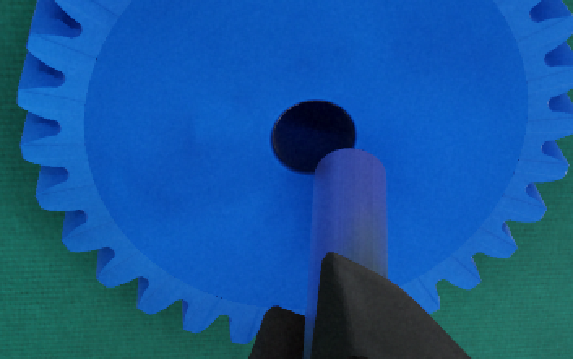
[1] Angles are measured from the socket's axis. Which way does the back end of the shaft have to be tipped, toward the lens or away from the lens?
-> Toward the lens
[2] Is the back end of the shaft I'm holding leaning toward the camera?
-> No.
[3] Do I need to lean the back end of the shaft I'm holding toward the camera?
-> Yes.
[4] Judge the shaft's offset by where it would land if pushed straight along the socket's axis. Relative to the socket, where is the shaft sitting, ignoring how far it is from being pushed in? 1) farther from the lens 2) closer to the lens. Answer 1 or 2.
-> 1
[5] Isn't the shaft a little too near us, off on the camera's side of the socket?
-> No
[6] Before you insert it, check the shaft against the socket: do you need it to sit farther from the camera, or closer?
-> Closer
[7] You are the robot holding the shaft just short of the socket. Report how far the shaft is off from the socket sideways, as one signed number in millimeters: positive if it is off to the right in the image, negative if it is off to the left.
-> +4.6 mm
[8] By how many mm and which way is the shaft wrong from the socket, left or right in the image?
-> 4.6 mm right
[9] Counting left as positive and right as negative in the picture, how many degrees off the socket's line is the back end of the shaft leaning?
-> 10°
